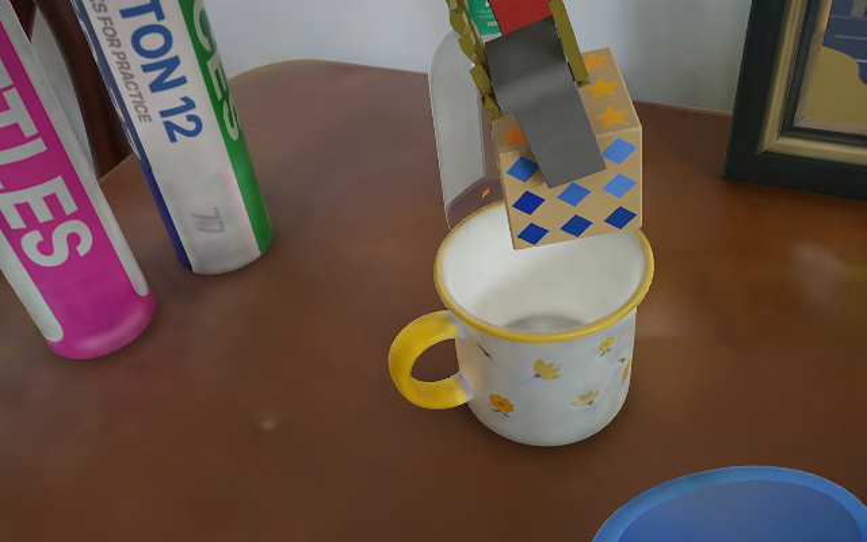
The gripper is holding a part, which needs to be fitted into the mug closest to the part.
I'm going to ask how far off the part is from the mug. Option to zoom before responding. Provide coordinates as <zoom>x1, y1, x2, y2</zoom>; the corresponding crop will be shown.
<zoom>400, 60, 800, 460</zoom>
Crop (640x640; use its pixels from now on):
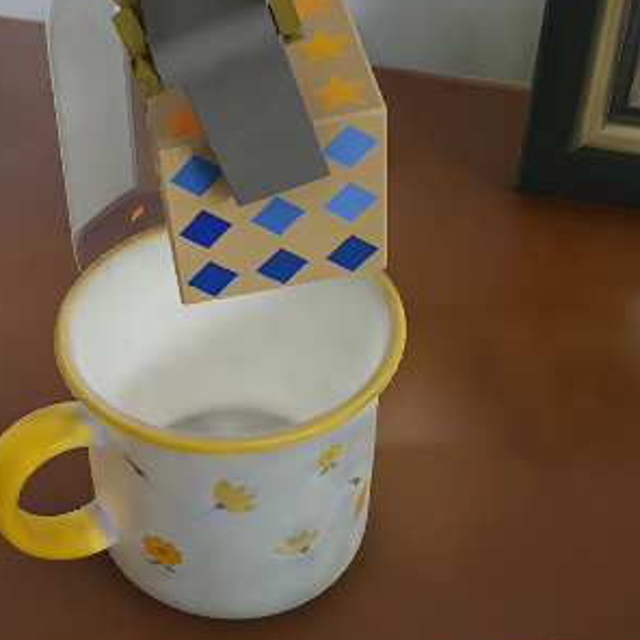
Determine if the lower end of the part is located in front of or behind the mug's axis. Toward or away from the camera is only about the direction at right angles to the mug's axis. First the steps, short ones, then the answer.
Bottom at (265, 219), mug at (226, 317)
Gap along the axis ≈ 30.4 mm
Pushed straight in, it lands at (265, 300)
Its miss has a component of 16.0 px away from the viewer
Scale that way ≈ 2.22 px/mm
Offset = 16.0 / 2.22 = 7.2 mm
Final answer: behind
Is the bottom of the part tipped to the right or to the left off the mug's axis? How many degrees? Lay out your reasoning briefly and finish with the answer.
Bottom at (265, 219)
10 mm back along its center line: (263, 193)
If it were straight, that would be at (265, 190)
The difference has a component of 2.4 px to the left
At about 3.64 px/mm, that's 2.4 / 3.64 = 0.7 mm
Its back end leans asin(0.7 / 10) = 4° that way, so its bottom points to the right
Final answer: 4° right
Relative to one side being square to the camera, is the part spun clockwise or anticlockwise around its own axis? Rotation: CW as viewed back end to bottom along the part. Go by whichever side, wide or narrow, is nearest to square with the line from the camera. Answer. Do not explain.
anticlockwise
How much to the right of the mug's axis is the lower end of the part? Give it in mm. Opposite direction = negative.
11.6
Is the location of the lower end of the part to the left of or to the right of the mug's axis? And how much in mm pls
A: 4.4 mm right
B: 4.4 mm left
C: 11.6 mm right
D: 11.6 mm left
C
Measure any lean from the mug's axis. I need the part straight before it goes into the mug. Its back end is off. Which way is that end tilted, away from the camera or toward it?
Toward the camera.
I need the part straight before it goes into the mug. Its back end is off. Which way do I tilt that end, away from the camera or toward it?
Away from the camera.
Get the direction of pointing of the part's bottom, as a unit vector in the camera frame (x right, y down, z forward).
[0.19, 0.65, 0.74]
